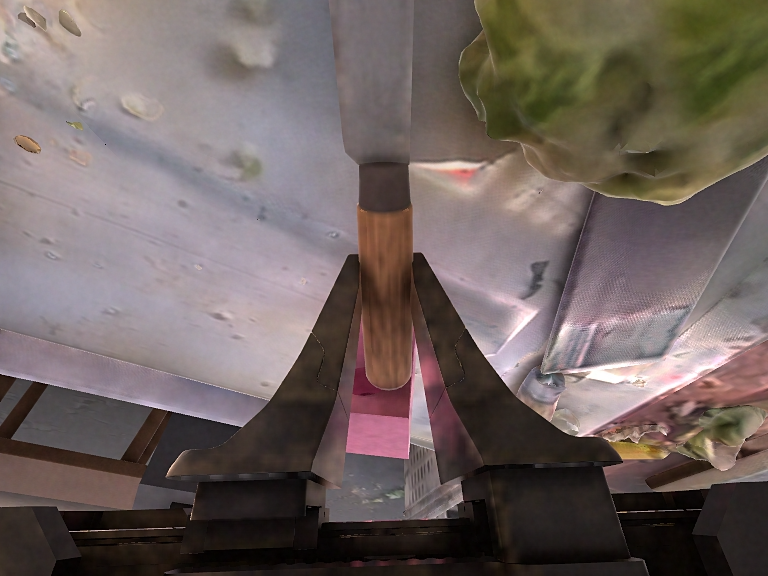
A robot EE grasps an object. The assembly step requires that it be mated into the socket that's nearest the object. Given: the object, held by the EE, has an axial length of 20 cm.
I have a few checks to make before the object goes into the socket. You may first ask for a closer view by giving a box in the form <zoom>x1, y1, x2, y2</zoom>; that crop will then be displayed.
<zoom>280, 240, 460, 420</zoom>
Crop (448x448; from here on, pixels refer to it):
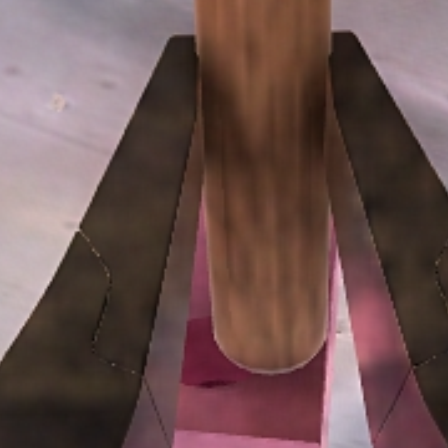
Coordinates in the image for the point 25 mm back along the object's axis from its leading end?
[268, 267]
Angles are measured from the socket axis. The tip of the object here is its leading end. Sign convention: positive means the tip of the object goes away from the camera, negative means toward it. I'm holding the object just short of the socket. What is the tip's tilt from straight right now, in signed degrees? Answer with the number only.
4.6
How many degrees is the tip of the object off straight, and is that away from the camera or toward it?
4.6°, away from the camera
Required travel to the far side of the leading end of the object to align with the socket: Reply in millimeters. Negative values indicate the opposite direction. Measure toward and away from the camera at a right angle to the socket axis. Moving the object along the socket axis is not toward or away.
+2.1
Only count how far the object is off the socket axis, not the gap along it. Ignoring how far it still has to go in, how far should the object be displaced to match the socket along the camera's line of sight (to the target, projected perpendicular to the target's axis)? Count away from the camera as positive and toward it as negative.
+2.1 mm
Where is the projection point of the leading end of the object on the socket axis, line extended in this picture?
[210, 343]
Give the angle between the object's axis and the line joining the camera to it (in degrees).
31.8
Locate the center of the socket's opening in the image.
[211, 350]
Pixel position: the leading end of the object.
[270, 345]
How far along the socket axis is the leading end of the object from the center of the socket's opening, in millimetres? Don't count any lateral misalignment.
2.5 mm
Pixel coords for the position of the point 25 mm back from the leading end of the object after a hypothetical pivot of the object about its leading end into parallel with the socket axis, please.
[266, 259]
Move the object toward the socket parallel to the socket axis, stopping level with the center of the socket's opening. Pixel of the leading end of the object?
[271, 353]
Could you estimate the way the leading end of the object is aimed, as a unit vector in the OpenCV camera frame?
[0.02, 0.72, 0.70]
